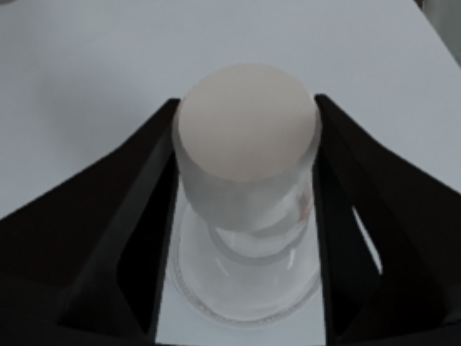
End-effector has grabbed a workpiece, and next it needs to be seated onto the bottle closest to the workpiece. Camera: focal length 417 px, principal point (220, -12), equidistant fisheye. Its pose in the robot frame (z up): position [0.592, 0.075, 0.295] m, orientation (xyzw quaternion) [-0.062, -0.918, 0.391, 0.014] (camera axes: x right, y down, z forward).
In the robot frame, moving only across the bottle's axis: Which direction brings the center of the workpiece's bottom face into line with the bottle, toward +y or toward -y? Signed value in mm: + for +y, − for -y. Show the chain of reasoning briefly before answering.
Move to the right ≈ 6.4 mm, along [-0.96, 0.29, 0.00]
Move further from the camera ≈ -2.7 mm, along [-0.29, -0.96, 0.00]
y: 6.4 × 0.29 + -2.7 × -0.96 = 4.4 mm
Answer: 4.4
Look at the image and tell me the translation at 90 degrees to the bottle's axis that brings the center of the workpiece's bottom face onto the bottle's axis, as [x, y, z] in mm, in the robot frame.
[-5.3, 4.4, 0.0]
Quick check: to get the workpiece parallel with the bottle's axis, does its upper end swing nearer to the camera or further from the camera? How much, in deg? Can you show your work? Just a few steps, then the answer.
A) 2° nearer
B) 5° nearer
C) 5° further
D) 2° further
If it were straight, the workpiece would be seen about 21° from end-on
It's seen about 26° from end-on
Its upper end leans 26 - 21 = 5° further from the camera, so its leading end points nearer to the camera
Answer: B
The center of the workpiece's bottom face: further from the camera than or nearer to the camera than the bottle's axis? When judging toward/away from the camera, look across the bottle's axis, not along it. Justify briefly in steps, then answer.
Leading end at (244, 171), bottle at (263, 193)
Gap along the axis ≈ 9.7 mm
Pushed straight on, it lands at (244, 182)
Its miss has a component of 8.0 px further from the camera
Scale that way ≈ 2.99 px/mm
Offset = 8.0 / 2.99 = 2.7 mm
Answer: Further
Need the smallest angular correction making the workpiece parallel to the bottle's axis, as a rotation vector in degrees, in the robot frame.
[-5, 0, 0]
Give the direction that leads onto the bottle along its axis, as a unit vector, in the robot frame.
[0.00, 0.00, -1.00]
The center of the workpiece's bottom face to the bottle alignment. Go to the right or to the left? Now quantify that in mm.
6.4 mm right
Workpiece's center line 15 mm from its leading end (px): (246, 147)
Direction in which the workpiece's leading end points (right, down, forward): [0.03, 0.77, 0.63]
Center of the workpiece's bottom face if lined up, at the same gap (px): (265, 182)
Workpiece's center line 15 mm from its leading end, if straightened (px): (246, 151)
